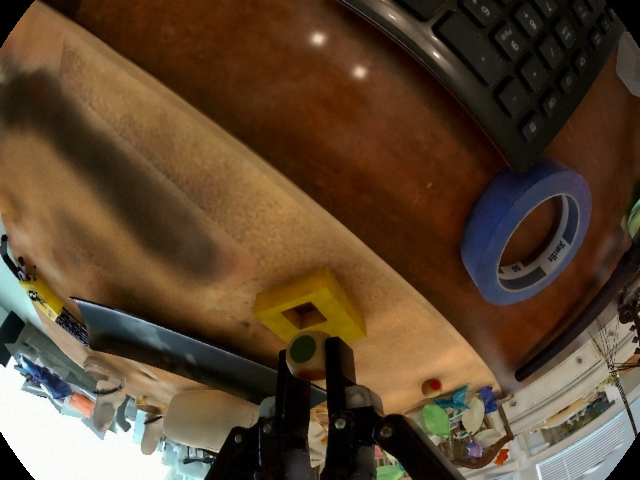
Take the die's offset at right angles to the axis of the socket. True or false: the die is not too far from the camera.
True
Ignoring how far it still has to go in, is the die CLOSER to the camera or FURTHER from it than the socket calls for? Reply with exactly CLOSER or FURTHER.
CLOSER
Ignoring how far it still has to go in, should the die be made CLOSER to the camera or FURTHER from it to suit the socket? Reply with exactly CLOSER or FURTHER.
FURTHER
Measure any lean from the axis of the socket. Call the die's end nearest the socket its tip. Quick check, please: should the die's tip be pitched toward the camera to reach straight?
No
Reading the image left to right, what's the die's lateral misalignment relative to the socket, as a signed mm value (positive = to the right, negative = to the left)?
+5.5 mm
